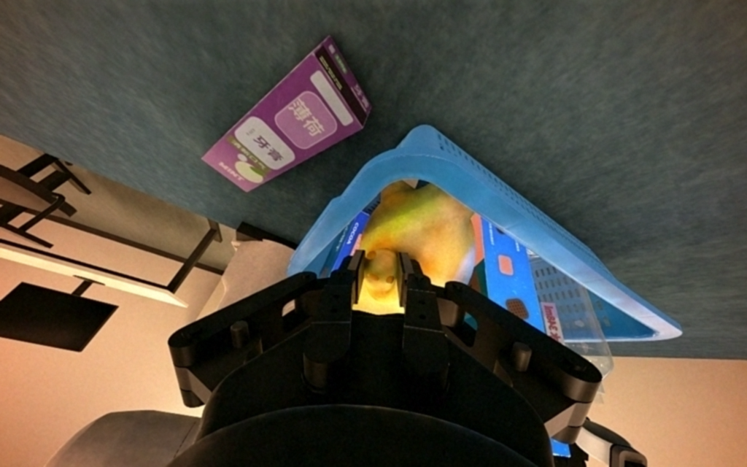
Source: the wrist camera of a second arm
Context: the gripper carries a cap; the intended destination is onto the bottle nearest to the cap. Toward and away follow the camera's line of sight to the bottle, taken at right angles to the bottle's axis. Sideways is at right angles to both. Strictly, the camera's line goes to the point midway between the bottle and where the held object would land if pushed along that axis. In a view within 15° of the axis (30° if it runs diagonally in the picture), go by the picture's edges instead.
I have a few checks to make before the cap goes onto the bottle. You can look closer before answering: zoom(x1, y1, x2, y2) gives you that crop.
zoom(530, 327, 670, 467)
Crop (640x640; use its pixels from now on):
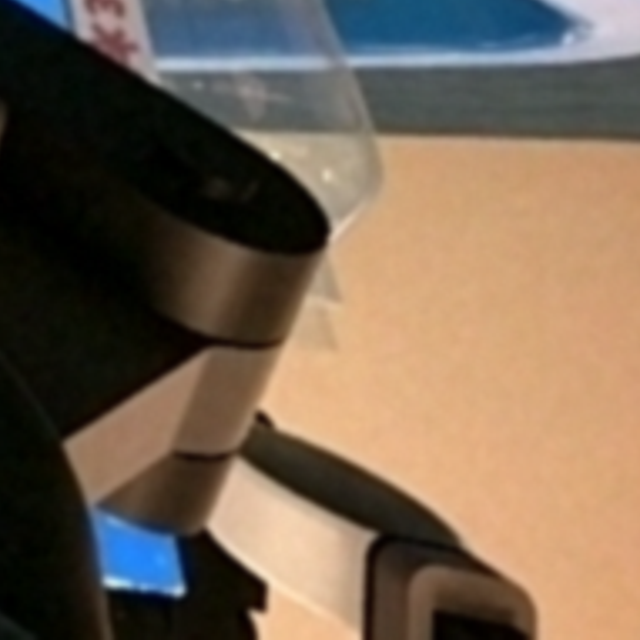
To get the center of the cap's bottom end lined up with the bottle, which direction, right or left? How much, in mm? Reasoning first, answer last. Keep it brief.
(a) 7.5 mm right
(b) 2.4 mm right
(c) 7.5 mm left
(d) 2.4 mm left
Leading end at (329, 480), bottle at (239, 335)
Gap along the axis ≈ 20.4 mm
Pushed straight on, it lands at (291, 347)
Its miss has a component of 52.1 px right
Scale that way ≈ 6.93 px/mm
Offset = 52.1 / 6.93 = 7.5 mm
Answer: c
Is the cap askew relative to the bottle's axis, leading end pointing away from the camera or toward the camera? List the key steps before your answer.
If it were straight, the cap would be seen about 90° from end-on
It's seen about 108° from end-on
Its rear end leans 108 - 90 = 18° away from the camera, so its leading end points toward the camera
Answer: Toward
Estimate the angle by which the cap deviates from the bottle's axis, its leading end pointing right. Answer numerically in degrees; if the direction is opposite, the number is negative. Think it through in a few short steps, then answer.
Leading end at (329, 480)
10 mm back along its center line: (327, 538)
If it were straight, that would be at (350, 551)
The difference has a component of 21.2 px left
At about 7.85 px/mm, that's 21.2 / 7.85 = 2.7 mm
Its rear end leans asin(2.7 / 10) = 16° that way, so its leading end points right
Answer: 16
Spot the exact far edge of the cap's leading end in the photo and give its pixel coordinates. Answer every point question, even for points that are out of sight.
(329, 447)
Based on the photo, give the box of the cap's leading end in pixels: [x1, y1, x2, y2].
[201, 412, 477, 562]
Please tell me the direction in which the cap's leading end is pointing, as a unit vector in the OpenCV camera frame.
[0.20, -0.97, 0.15]
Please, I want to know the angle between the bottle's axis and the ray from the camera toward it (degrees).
86 degrees
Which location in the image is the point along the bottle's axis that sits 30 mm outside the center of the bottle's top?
(292, 534)
